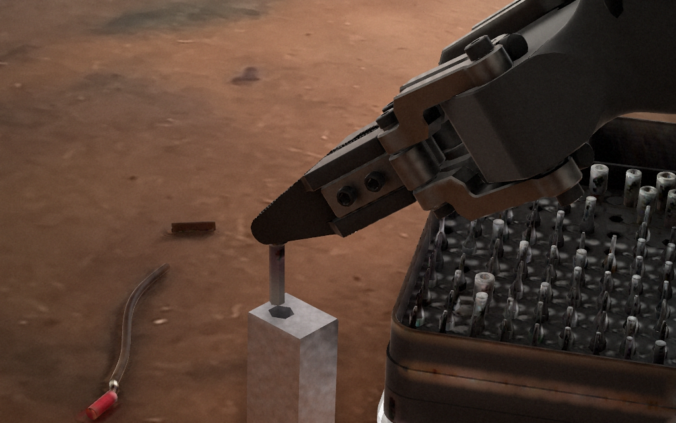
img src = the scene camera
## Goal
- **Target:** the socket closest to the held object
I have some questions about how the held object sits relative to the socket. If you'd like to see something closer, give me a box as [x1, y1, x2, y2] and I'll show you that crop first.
[240, 240, 350, 350]
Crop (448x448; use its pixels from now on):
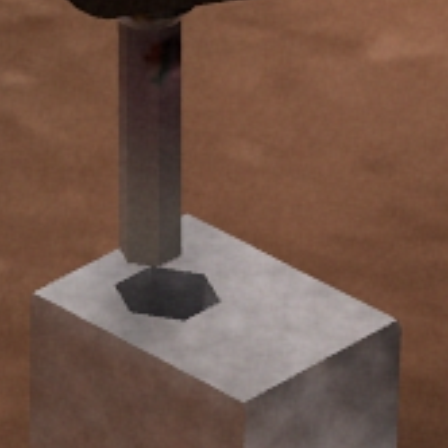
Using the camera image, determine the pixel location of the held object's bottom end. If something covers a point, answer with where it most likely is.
(150, 251)
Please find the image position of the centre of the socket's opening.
(167, 293)
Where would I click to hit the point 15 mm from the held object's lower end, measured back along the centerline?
(149, 66)
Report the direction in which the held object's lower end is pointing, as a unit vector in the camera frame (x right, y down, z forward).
[-0.01, 0.90, 0.44]
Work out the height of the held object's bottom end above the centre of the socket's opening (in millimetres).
2.5 mm
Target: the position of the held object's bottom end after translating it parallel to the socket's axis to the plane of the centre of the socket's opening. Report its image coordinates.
(150, 281)
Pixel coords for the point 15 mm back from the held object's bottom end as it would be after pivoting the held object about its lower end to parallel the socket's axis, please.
(153, 70)
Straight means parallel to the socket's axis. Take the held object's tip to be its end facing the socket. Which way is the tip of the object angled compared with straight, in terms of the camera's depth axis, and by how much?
Toward the camera, 2°
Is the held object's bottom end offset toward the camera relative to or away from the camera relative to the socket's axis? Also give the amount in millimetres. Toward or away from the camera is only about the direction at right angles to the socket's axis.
Away, 1.6 mm
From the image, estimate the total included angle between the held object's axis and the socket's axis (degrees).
2 degrees
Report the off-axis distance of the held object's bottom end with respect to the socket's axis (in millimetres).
2.0 mm
